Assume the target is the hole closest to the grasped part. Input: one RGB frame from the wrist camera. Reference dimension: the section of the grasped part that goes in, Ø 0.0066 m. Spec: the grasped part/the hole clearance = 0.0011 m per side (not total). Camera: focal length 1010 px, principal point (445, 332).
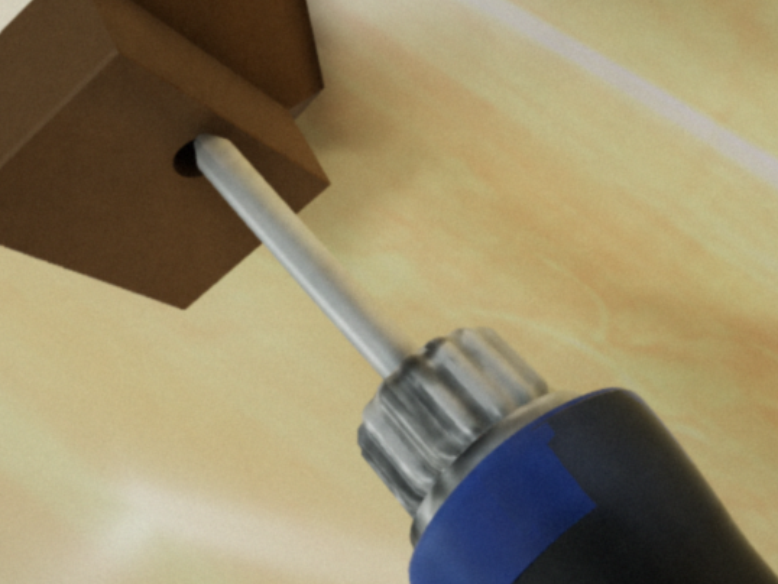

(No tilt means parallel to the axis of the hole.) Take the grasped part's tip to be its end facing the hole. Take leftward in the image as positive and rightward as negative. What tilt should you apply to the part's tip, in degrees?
-9.4°

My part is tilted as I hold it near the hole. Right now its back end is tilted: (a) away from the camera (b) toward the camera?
b

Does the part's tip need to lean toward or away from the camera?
It needs to lean toward the camera.

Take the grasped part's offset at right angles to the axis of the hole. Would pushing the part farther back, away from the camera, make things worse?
No

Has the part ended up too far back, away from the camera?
No

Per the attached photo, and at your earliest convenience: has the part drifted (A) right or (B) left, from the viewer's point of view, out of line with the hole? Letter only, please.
A

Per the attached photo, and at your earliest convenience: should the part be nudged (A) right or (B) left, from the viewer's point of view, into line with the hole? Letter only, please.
B
